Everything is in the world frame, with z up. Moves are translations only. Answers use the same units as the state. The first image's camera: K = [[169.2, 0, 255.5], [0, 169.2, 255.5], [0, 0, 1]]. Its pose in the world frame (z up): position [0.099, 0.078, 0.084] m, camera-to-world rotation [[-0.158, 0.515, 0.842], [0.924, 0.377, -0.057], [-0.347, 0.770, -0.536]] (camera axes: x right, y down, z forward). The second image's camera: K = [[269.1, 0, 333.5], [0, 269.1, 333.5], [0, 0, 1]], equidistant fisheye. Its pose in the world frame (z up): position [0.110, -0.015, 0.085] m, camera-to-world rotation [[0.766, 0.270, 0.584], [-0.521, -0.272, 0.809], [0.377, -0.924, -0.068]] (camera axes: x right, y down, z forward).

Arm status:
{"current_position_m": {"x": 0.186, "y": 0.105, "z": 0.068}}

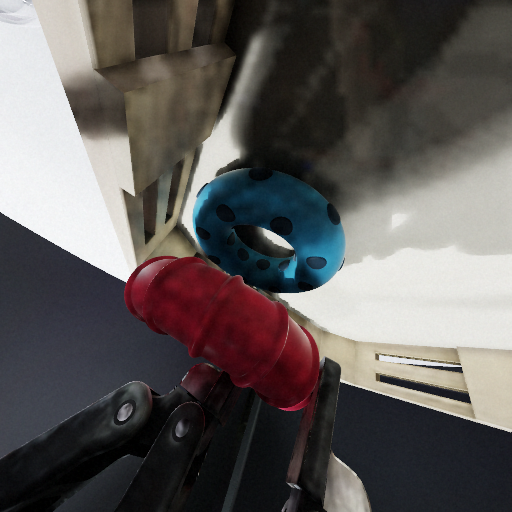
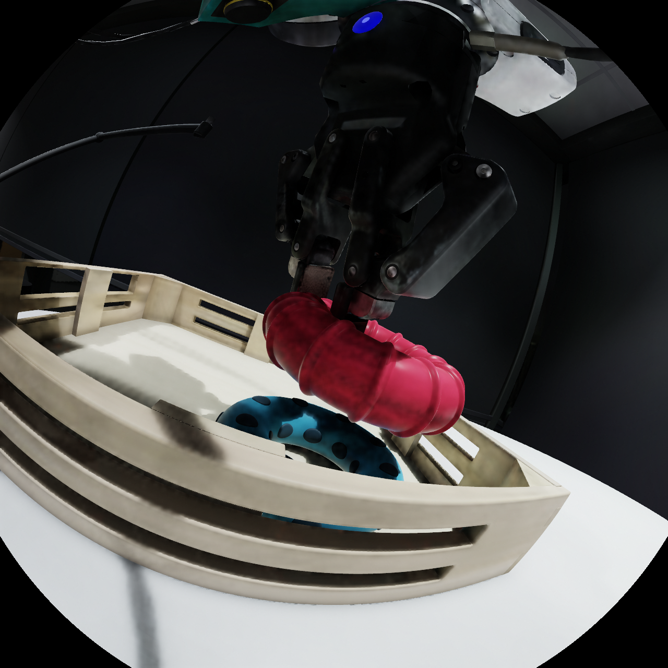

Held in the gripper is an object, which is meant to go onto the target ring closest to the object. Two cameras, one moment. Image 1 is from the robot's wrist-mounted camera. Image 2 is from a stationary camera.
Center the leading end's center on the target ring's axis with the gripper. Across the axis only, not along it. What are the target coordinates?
{"x": 0.181, "y": 0.105, "z": 0.068}
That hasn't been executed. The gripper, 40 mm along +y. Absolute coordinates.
{"x": 0.186, "y": 0.145, "z": 0.068}
